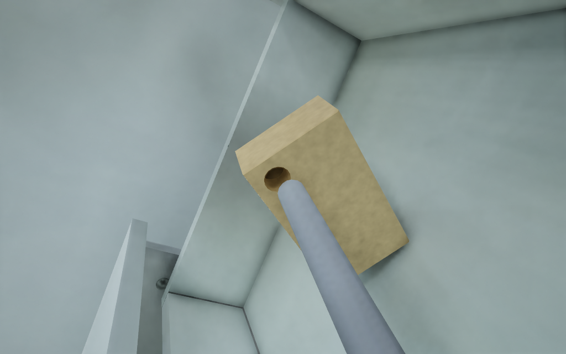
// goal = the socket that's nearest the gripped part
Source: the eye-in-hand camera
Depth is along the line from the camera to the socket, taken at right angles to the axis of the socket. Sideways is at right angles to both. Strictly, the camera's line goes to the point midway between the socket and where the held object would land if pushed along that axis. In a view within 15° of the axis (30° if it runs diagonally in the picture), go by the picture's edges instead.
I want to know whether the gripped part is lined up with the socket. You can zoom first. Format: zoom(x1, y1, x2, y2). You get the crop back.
zoom(220, 120, 350, 250)
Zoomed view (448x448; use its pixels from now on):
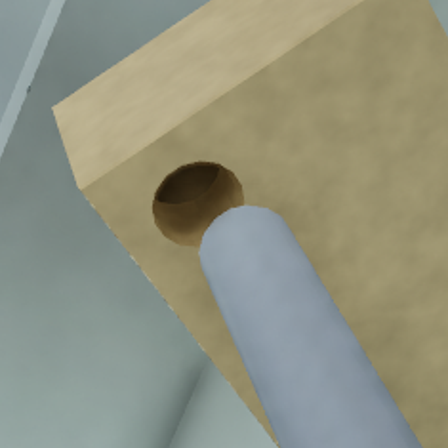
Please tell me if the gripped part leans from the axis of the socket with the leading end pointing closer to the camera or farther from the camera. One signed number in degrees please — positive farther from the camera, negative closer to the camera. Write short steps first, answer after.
Leading end at (242, 242)
30 mm back along its center line: (314, 380)
If it were straight, that would be at (319, 381)
The difference has a component of 3.2 px closer to the camera
At about 8.36 px/mm, that's 3.2 / 8.36 = 0.4 mm
Its back end leans asin(0.4 / 30) = 1° that way, so its leading end points farther from the camera
Answer: 1
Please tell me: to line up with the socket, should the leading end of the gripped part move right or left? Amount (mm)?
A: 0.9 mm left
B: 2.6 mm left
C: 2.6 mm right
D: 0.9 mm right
B
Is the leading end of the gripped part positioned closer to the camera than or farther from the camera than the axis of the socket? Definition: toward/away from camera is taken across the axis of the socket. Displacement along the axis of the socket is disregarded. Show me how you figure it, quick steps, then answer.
Leading end at (242, 242), socket at (198, 204)
Gap along the axis ≈ 20.1 mm
Pushed straight in, it lands at (204, 173)
Its miss has a component of 25.2 px closer to the camera
Scale that way ≈ 6.75 px/mm
Offset = 25.2 / 6.75 = 3.7 mm
Answer: Closer
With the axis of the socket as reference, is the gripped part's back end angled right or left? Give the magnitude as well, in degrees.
Left, 1°
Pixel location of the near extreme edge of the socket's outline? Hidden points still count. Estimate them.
(178, 167)
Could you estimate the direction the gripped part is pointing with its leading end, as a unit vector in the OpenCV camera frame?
[-0.21, -0.41, 0.89]
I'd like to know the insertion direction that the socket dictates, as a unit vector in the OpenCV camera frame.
[-0.23, -0.42, 0.88]
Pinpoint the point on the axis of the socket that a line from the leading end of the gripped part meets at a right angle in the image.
(235, 276)
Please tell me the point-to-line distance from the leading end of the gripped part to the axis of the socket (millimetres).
4.6 mm
